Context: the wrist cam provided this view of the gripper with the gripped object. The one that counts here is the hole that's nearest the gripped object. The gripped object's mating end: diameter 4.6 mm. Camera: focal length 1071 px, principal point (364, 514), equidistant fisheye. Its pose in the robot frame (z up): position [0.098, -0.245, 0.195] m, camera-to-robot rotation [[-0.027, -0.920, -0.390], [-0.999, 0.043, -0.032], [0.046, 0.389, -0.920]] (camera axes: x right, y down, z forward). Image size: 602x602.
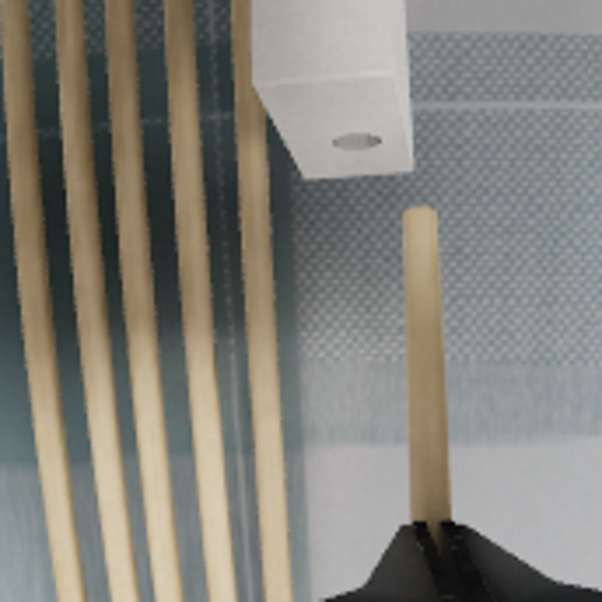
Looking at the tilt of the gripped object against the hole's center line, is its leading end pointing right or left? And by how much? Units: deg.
1° right

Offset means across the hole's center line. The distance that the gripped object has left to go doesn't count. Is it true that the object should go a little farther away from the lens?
Yes

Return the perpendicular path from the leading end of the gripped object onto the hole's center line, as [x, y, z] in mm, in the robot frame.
[-1.8, 7.1, -4.5]

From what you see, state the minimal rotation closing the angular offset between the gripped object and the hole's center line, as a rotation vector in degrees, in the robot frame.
[0, 1, 0]

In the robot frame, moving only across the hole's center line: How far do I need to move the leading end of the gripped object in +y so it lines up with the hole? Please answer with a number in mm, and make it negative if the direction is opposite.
7.1

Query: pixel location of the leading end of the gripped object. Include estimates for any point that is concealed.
(419, 208)

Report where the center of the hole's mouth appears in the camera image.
(357, 141)

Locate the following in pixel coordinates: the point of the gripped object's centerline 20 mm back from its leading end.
(425, 368)

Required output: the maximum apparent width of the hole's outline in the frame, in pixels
50

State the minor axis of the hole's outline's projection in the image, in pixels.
16

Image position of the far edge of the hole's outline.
(358, 149)

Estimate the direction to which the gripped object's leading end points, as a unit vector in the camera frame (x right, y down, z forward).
[-0.03, -1.00, -0.04]

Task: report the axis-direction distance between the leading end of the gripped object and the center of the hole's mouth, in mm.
10.7

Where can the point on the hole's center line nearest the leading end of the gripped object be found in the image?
(360, 220)

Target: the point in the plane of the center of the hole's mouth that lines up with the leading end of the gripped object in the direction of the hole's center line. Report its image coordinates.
(414, 127)

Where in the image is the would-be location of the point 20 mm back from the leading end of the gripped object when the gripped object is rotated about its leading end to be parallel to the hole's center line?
(427, 367)
